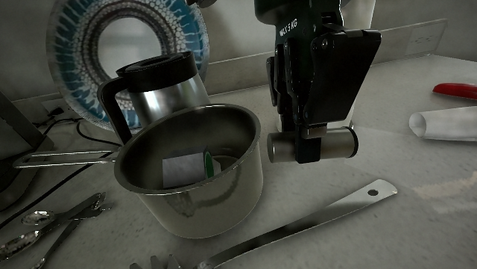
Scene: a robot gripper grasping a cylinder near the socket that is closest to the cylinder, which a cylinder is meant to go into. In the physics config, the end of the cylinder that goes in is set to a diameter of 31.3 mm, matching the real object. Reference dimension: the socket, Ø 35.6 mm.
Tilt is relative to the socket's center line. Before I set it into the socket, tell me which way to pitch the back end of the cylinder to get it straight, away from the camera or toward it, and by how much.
Toward the camera by 4°

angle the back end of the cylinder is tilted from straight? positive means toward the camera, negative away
-4°

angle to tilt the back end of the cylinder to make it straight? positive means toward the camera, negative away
+4°

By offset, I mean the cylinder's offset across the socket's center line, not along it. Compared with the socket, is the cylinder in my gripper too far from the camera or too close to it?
It's too close to the camera.

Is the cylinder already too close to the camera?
Yes

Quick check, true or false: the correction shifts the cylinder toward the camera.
False

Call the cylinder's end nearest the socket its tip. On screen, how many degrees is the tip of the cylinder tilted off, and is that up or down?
5°, up

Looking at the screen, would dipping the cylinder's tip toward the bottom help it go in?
Yes

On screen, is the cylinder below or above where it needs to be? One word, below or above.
above
